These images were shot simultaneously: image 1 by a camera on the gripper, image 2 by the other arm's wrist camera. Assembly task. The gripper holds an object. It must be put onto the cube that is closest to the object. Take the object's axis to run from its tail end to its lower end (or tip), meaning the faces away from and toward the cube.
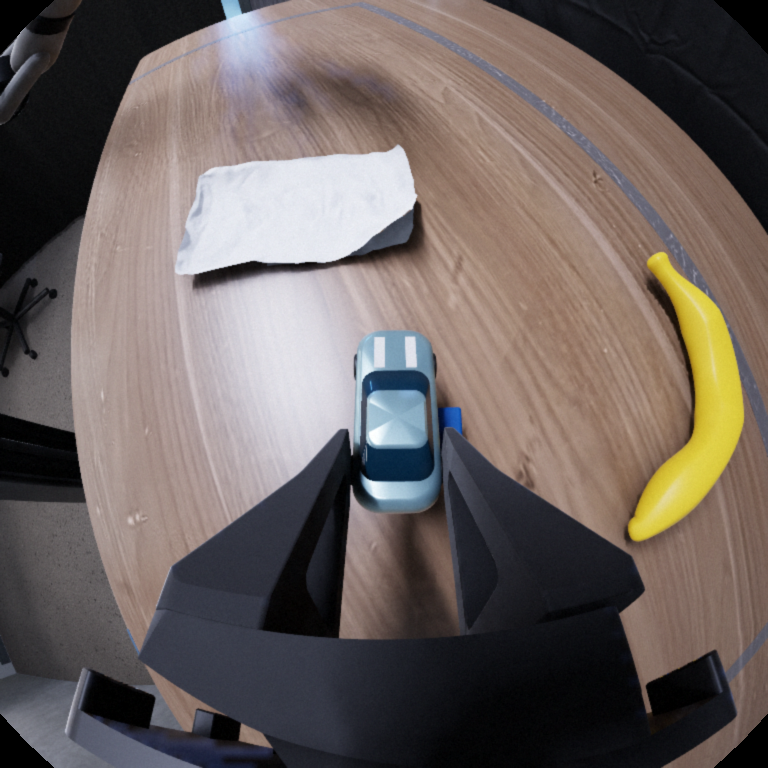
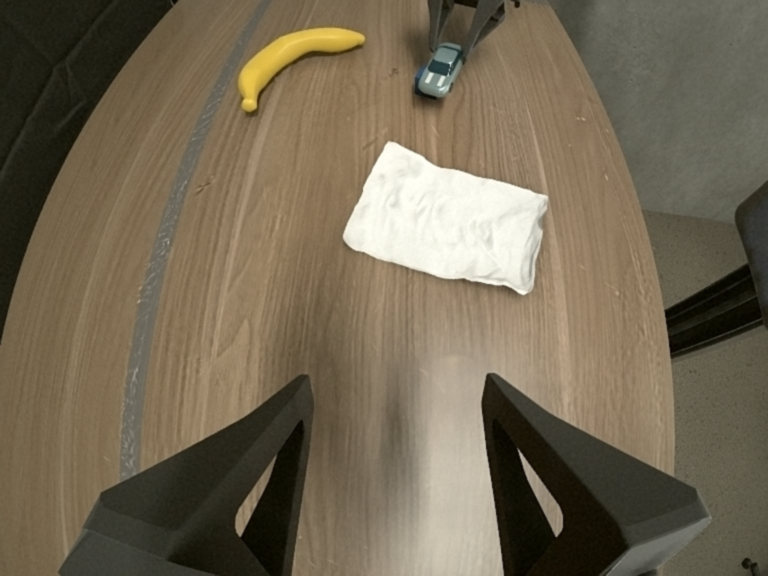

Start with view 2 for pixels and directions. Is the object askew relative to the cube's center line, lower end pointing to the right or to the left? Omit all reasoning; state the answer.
right

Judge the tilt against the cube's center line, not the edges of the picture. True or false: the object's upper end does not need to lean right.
false

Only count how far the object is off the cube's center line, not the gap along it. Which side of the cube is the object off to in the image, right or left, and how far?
Right, 13.2 mm

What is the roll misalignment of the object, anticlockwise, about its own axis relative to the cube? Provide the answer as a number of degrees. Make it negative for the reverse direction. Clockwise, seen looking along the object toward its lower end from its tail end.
-0.6

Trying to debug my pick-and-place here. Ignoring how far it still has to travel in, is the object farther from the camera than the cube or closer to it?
Closer

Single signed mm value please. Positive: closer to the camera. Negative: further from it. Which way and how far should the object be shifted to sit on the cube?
-9.8

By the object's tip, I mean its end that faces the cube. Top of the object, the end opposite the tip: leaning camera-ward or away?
Camera-ward

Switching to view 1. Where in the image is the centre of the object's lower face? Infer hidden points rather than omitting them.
(395, 421)

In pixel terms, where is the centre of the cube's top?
(433, 437)

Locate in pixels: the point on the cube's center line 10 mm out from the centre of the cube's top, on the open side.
(436, 434)

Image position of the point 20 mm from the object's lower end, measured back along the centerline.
(396, 398)

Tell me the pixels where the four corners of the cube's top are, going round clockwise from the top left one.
(401, 407), (461, 405), (465, 466), (402, 469)

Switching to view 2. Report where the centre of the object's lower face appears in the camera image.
(443, 72)

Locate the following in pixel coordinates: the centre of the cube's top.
(430, 73)

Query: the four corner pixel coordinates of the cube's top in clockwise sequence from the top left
(423, 64), (446, 70), (438, 83), (414, 76)

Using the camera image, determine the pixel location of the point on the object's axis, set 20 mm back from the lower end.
(443, 59)

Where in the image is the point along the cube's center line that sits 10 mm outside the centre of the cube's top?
(430, 65)

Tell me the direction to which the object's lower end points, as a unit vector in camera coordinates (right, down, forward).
[0.14, 0.15, 0.98]

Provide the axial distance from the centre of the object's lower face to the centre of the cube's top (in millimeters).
9.6 mm

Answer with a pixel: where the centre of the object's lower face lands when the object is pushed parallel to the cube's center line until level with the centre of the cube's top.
(442, 80)

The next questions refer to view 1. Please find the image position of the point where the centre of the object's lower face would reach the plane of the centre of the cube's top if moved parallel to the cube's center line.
(395, 424)
